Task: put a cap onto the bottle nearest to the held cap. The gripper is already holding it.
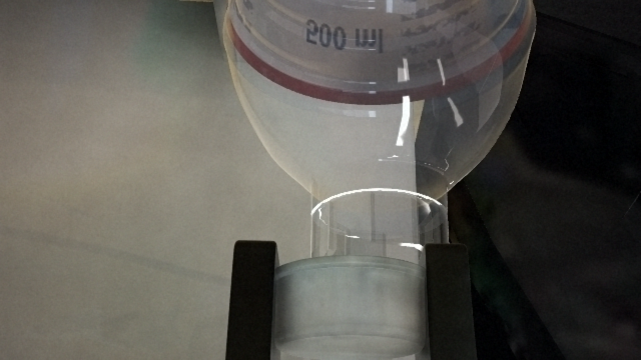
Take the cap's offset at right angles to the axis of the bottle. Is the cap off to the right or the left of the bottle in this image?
The left

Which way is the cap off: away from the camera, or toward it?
toward

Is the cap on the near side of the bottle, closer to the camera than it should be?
Yes
